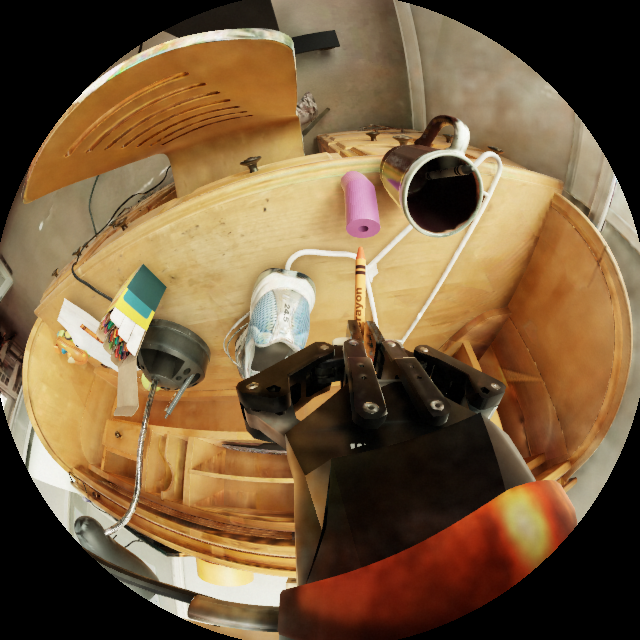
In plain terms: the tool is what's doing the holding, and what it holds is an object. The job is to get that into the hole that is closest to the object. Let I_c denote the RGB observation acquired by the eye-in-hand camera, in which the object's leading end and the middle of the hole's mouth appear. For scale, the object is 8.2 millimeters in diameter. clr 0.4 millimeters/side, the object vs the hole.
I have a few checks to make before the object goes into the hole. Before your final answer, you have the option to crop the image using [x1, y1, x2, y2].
[320, 200, 420, 300]
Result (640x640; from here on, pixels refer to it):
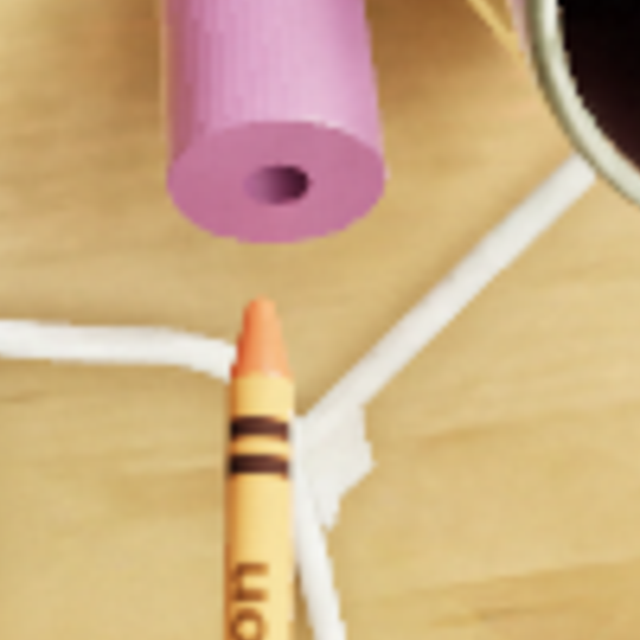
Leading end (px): (260, 300)
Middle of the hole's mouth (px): (276, 185)
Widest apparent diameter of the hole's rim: 69 px
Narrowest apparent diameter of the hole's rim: 39 px
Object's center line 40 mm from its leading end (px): (256, 613)
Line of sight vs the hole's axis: 54°
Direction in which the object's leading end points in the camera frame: [0.04, -1.00, 0.02]
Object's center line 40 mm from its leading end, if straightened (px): (274, 598)
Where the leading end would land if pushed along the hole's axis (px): (252, 186)

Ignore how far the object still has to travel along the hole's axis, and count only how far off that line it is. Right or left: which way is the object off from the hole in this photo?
It's off to the left.

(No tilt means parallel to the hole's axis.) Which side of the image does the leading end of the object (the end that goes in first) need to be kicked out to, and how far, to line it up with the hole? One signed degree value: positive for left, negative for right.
3°

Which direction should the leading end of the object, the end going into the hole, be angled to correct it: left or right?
left

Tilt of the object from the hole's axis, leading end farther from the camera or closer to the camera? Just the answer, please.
Closer
